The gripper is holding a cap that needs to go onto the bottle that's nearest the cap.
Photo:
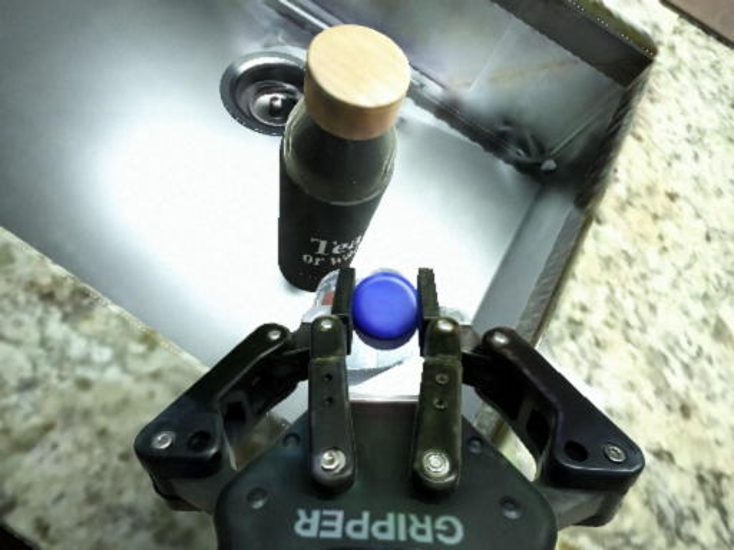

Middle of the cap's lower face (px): [385, 317]
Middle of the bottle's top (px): [388, 290]
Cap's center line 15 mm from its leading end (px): [385, 308]
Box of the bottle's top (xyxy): [363, 267, 413, 315]
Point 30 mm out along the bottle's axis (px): [406, 269]
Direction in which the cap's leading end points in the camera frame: [0.04, 0.36, 0.93]
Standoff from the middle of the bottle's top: 6 mm
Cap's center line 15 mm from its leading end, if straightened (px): [393, 309]
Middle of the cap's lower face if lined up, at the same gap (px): [391, 287]
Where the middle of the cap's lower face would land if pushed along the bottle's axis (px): [382, 320]

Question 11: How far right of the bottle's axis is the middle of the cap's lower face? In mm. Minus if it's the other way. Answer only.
-3

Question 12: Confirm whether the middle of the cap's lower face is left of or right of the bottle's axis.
Left

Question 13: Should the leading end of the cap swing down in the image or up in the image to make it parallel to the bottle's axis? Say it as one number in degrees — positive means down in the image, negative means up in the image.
-1

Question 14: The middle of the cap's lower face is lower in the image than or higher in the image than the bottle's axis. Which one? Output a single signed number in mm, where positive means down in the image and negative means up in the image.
15

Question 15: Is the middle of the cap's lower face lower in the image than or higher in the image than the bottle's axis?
Lower

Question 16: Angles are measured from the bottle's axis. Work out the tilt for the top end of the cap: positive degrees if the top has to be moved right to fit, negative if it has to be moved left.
+14°

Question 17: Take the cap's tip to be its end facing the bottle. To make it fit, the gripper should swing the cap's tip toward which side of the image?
Left
